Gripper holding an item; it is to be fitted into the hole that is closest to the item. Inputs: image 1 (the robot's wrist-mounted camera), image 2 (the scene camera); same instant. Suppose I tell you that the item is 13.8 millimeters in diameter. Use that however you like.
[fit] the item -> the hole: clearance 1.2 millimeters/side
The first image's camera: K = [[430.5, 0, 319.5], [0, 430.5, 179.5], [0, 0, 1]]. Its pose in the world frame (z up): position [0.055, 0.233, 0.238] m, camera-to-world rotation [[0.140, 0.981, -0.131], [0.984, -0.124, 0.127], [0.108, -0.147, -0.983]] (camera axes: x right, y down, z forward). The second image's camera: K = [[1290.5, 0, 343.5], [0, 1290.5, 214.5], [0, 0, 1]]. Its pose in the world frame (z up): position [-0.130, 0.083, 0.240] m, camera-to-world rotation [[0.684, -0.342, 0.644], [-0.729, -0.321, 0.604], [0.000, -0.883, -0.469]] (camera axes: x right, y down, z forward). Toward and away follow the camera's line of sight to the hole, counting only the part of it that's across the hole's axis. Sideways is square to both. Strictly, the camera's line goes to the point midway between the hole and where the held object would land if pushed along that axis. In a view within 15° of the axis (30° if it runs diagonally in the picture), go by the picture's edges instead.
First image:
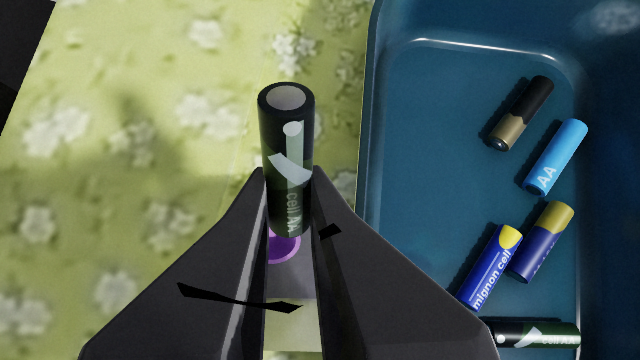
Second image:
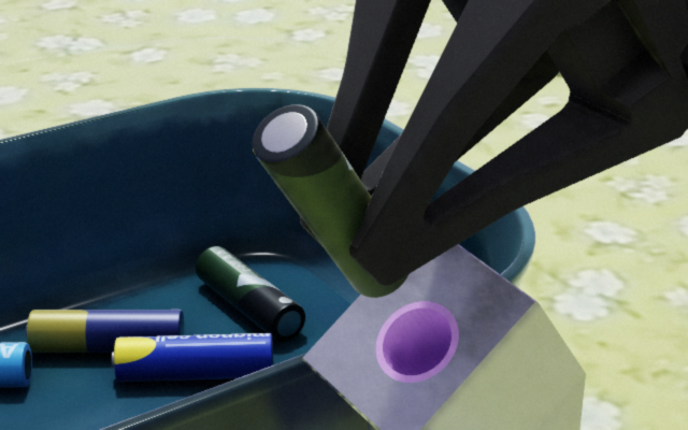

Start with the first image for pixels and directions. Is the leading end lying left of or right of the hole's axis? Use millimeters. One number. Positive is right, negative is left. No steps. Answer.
6

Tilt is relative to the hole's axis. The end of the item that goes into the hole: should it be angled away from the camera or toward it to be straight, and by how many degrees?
Toward the camera, 3.9°

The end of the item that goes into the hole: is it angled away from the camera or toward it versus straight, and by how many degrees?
Away from the camera, 3.9°

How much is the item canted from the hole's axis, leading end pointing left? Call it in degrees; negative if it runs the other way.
1.5

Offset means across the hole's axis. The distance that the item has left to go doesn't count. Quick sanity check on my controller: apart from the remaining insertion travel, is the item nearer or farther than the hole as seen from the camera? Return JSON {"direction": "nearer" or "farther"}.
{"direction": "nearer"}

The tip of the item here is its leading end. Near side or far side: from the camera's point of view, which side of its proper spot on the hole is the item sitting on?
Near side
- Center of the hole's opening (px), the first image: [273, 240]
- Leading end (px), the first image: [289, 223]
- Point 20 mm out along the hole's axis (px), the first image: [268, 203]
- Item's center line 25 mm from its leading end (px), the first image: [288, 170]
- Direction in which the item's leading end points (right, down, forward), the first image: [-0.04, 0.66, 0.75]
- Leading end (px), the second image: [384, 274]
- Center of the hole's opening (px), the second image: [416, 341]
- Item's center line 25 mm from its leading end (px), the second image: [338, 209]
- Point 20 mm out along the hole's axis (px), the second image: [381, 300]
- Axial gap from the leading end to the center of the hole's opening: 16 mm
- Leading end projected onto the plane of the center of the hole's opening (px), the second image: [412, 307]
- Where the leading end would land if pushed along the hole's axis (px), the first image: [291, 252]
